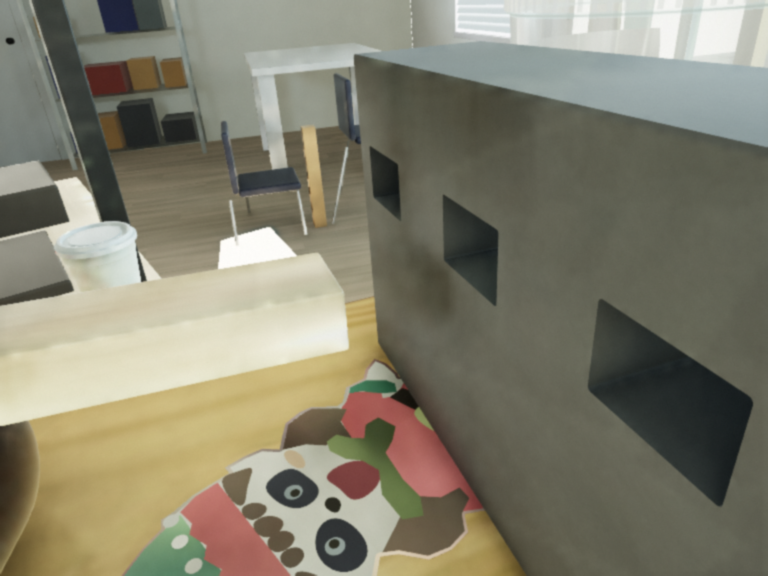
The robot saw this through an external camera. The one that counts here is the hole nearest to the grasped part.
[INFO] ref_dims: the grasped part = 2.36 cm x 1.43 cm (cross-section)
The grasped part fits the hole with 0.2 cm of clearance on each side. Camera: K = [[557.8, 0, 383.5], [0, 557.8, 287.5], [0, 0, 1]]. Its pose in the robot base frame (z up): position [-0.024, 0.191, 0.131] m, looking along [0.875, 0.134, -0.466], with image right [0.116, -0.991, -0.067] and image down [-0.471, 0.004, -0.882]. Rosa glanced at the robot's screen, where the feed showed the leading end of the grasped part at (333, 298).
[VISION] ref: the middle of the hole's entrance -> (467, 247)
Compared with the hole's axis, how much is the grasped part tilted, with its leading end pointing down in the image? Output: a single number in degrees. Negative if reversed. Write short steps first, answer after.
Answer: Leading end at (333, 298)
50 mm back along its center line: (94, 344)
If it were straight, that would be at (96, 350)
The difference has a component of 6.9 px up in the image
At about 4.92 px/mm, that's 6.9 / 4.92 = 1.4 mm
Its rear end leans asin(1.4 / 50) = 2° that way, so its leading end points down in the image
So: 2

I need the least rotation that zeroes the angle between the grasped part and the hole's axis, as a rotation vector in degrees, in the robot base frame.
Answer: [-1, -1, 0]

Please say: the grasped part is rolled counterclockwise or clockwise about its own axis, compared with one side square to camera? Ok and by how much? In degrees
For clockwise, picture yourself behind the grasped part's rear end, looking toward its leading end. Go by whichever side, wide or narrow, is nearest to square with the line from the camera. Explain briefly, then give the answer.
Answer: Across its leading end, its midline runs from (330, 269) to (336, 325)
Square to the camera, that would run from (327, 267) to (339, 329)
So it's rolled about 27° clockwise
So: clockwise, 27°

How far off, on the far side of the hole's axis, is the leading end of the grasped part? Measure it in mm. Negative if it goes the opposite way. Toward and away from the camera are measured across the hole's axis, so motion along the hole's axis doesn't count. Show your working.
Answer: Leading end at (333, 298), hole at (467, 247)
Gap along the axis ≈ 32.9 mm
Pushed straight in, it lands at (464, 269)
Its miss has a component of 8.0 px away from the camera
Scale that way ≈ 1.73 px/mm
Offset = 8.0 / 1.73 = 4.6 mm
So: 4.6

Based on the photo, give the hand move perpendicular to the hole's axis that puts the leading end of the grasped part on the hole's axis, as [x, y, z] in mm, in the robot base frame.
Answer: [-1.6, -0.8, 6.5]

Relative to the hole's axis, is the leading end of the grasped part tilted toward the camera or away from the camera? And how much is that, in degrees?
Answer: away, 1°
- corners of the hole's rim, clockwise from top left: (442, 193), (498, 230), (496, 307), (443, 260)
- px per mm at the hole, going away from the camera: 1.8
